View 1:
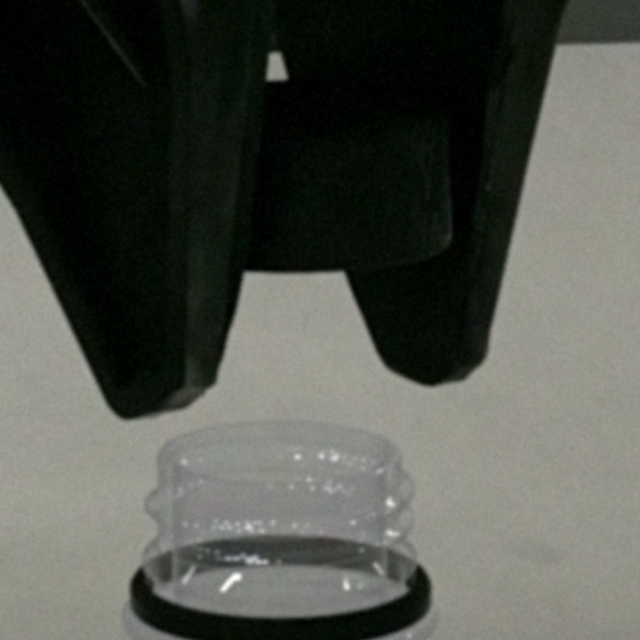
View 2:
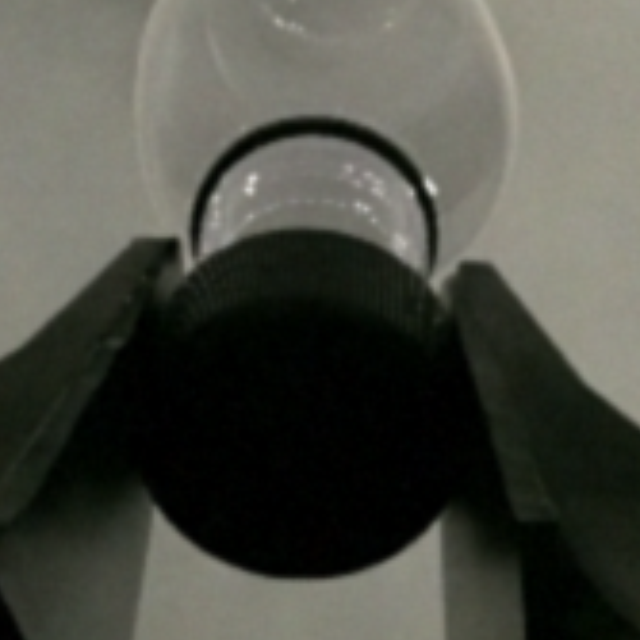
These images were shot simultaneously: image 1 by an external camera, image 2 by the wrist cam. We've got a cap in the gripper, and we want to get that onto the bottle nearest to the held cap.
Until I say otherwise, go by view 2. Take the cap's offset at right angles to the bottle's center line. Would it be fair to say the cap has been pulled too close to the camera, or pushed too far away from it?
pulled
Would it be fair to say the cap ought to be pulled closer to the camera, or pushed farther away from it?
pushed
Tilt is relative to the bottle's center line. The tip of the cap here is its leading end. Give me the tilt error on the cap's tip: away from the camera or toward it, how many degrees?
Toward the camera, 2°
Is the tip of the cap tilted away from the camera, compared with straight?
No
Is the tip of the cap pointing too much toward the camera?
Yes
